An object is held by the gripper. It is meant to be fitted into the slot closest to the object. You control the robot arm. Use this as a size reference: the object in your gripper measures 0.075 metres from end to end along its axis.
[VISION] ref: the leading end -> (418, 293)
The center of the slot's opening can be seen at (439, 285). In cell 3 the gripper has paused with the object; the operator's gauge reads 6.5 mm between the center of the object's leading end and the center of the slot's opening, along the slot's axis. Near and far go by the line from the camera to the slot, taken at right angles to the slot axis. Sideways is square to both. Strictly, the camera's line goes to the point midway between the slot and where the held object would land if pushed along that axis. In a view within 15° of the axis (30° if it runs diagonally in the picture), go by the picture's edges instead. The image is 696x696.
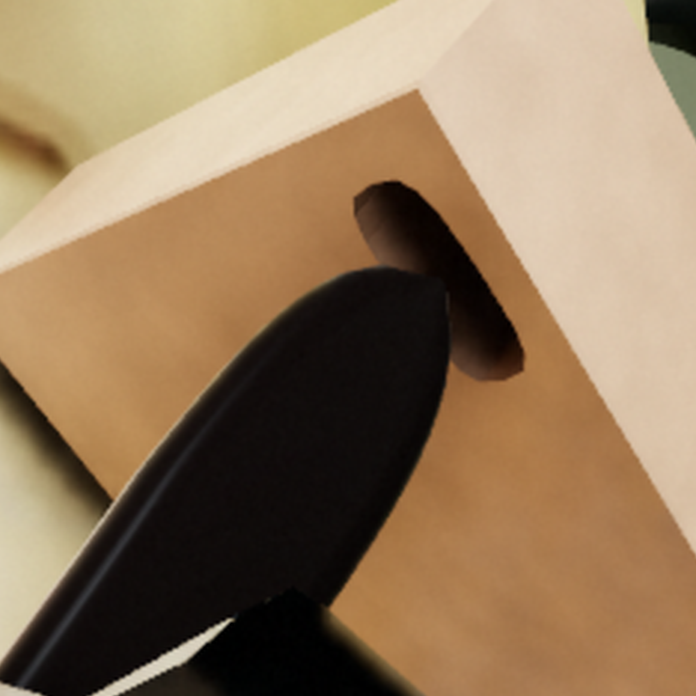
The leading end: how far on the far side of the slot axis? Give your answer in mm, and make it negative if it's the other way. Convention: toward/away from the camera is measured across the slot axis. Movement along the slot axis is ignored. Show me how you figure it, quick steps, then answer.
Leading end at (418, 293), slot at (439, 285)
Gap along the axis ≈ 6.5 mm
Pushed straight in, it lands at (464, 238)
Its miss has a component of 52.1 px toward the camera
Scale that way ≈ 9.52 px/mm
Offset = 52.1 / 9.52 = 5.5 mm
Answer: -5.5
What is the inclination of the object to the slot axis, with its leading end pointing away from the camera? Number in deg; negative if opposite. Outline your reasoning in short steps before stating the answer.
Leading end at (418, 293)
30 mm back along its center line: (180, 604)
If it were straight, that would be at (174, 588)
The difference has a component of 9.6 px away from the camera
At about 7.14 px/mm, that's 9.6 / 7.14 = 1.3 mm
Its back end leans asin(1.3 / 30) = 2° that way, so its leading end points toward the camera
Answer: -2
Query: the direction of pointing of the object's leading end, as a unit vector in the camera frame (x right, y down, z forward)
[0.55, -0.75, 0.37]
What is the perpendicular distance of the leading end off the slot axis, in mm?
5.5 mm
